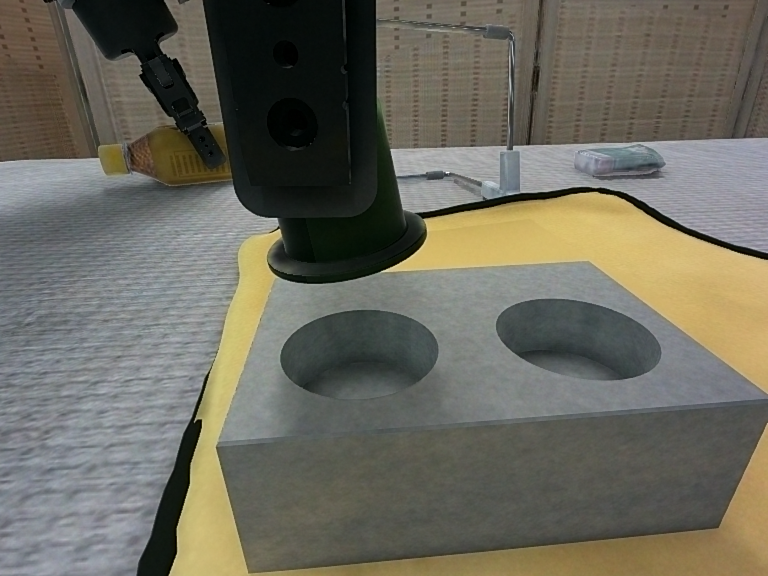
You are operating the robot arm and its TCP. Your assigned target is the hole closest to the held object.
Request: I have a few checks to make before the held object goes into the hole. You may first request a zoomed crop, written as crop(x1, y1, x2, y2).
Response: crop(170, 120, 470, 420)
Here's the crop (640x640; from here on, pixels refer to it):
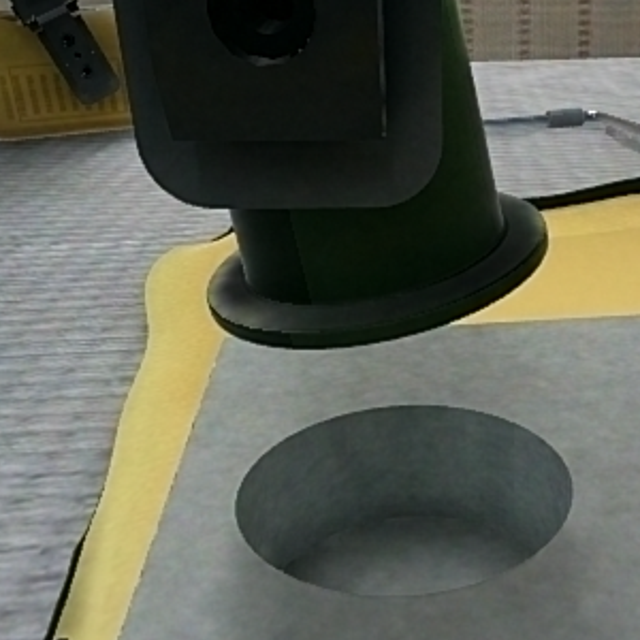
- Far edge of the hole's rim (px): (399, 405)
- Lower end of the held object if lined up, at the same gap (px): (393, 276)
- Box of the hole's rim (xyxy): [235, 404, 572, 595]
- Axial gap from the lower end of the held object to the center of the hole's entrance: 24.3 mm
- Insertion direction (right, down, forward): [0.02, 0.90, 0.43]
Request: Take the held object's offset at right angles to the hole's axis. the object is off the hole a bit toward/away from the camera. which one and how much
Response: away, 2.9 mm
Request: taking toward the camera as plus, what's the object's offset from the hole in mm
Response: -2.9 mm
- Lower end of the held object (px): (379, 266)
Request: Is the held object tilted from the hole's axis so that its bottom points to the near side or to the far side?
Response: Far side
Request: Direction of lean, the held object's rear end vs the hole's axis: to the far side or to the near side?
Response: Near side
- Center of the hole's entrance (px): (405, 484)
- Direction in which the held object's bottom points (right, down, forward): [0.17, 0.86, 0.48]
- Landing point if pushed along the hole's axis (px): (392, 471)
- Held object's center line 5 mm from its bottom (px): (369, 220)
